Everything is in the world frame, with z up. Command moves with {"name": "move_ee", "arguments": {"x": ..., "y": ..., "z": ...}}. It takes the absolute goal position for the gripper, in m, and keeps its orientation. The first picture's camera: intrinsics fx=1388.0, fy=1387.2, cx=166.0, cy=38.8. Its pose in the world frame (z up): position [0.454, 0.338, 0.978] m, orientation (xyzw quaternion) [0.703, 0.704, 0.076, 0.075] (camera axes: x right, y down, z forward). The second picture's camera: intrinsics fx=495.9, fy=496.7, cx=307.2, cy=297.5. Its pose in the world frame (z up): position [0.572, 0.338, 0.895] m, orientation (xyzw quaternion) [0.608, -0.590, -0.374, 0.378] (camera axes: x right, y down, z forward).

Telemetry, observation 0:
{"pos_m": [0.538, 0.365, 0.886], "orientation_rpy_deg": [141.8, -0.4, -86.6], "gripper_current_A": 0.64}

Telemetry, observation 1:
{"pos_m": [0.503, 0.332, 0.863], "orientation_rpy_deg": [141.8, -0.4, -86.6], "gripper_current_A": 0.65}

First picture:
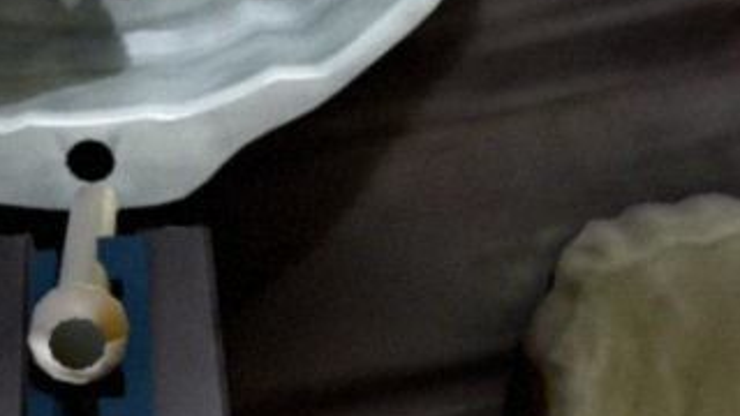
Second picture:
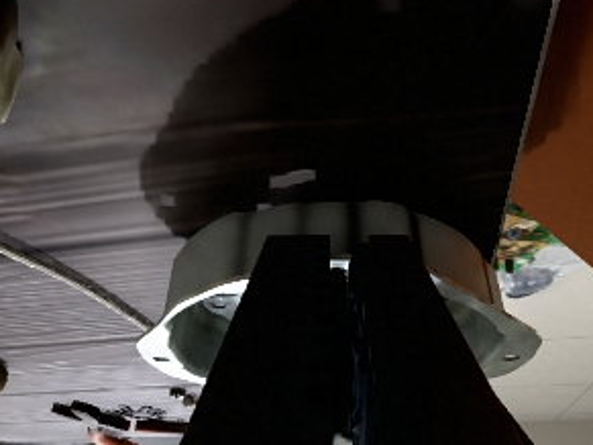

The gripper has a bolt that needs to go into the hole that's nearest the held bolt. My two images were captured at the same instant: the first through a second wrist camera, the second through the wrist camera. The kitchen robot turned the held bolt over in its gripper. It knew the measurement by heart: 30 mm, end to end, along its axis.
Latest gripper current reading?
0.65 A
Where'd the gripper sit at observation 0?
[0.538, 0.365, 0.886]
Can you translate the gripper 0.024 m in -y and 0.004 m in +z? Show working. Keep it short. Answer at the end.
Now at [0.503, 0.332, 0.863]
Move by [0.000, -0.024, 0.004]
x: 0.503 + 0.000 = 0.503
y: 0.332 - 0.024 = 0.308
z: 0.863 + 0.004 = 0.867
Answer: {"name": "move_ee", "arguments": {"x": 0.503, "y": 0.308, "z": 0.867}}
